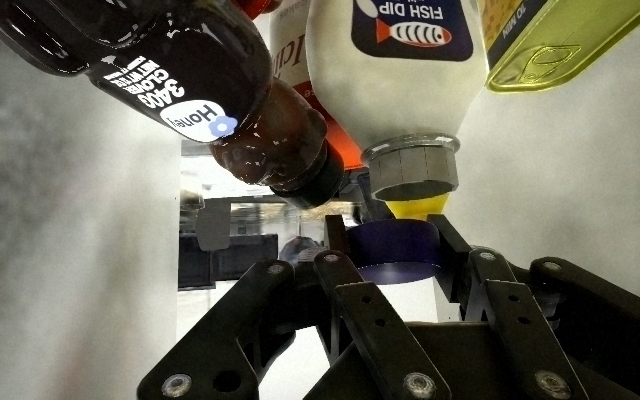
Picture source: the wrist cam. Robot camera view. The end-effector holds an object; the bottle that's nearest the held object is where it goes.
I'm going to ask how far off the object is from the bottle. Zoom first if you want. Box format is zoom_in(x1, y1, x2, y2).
zoom_in(290, 120, 510, 340)
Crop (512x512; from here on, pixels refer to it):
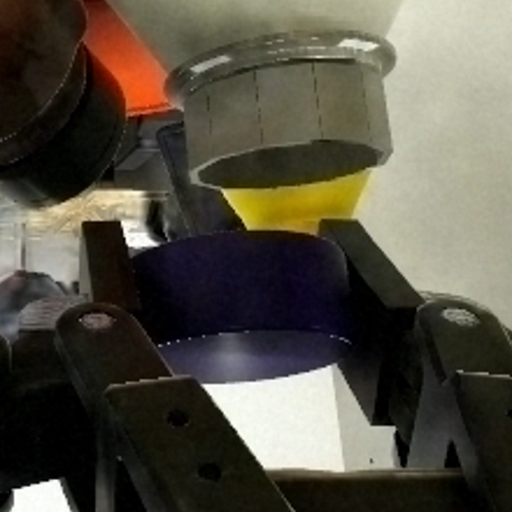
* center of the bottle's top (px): (287, 168)
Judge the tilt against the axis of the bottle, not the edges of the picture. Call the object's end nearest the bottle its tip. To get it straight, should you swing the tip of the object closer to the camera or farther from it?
closer
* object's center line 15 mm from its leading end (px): (236, 349)
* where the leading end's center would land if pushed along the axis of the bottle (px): (219, 182)
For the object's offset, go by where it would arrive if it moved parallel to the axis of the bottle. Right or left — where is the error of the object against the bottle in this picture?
Left
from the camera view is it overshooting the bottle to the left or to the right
to the left
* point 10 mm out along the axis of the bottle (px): (294, 224)
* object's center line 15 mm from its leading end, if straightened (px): (236, 352)
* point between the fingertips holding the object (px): (215, 263)
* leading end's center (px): (228, 268)
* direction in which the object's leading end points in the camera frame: [-0.02, -0.91, 0.42]
